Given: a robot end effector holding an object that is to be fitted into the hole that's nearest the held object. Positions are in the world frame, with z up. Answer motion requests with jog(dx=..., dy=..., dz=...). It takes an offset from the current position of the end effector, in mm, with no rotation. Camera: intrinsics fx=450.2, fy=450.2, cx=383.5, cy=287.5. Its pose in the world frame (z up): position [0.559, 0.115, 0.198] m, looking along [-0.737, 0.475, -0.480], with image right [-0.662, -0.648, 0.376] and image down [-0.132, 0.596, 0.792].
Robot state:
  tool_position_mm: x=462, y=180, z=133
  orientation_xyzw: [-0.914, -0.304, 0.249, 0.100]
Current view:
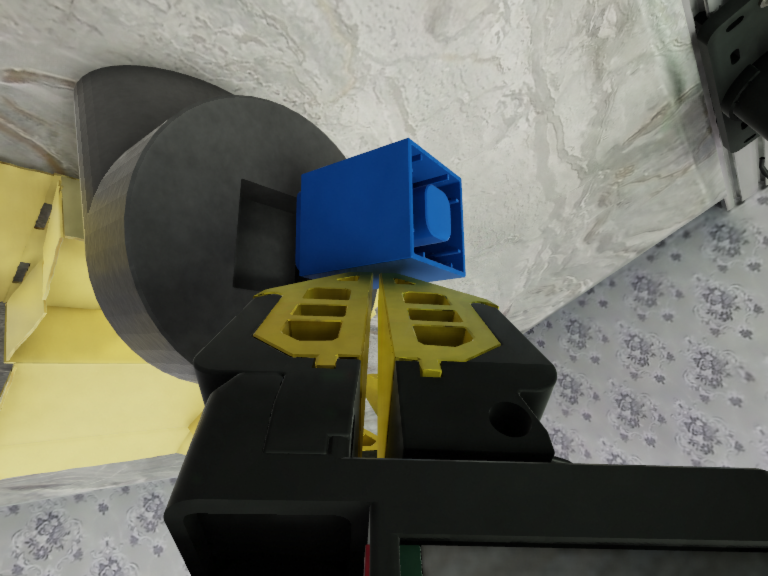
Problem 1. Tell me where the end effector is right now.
x=462, y=180, z=133

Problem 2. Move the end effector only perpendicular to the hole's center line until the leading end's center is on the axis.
jog(dx=3, dy=0, dz=-1)

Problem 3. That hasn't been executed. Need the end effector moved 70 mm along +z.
jog(dx=0, dy=0, dz=70)
